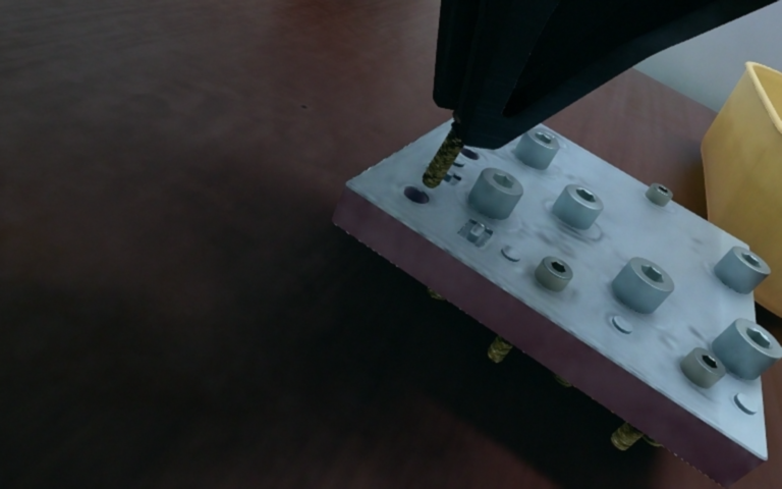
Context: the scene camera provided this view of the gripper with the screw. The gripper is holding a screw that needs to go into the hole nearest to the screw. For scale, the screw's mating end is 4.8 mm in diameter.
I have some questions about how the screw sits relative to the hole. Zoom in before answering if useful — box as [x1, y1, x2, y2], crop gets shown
[370, 110, 480, 220]
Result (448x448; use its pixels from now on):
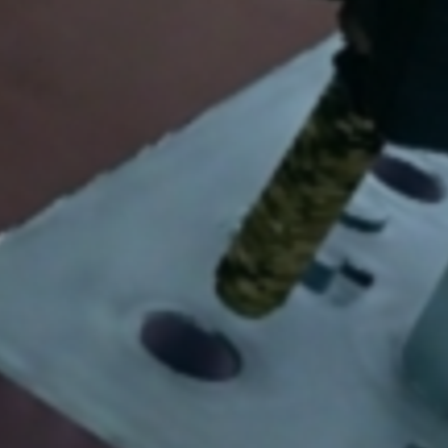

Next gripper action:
Tilt the screw's top 5° to the left and 4° further from the camera, pivoting on its leading end. Move the screw 1.6 mm to the left and 2.3 mm nearer to the camera. Then push it straight in.
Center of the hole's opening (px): (189, 345)
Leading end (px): (240, 300)
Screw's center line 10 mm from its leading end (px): (314, 180)
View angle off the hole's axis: 60°

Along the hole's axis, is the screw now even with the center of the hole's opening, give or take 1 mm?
No
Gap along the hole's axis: 3.3 mm
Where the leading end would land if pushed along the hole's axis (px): (219, 341)
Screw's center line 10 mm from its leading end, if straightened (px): (305, 169)
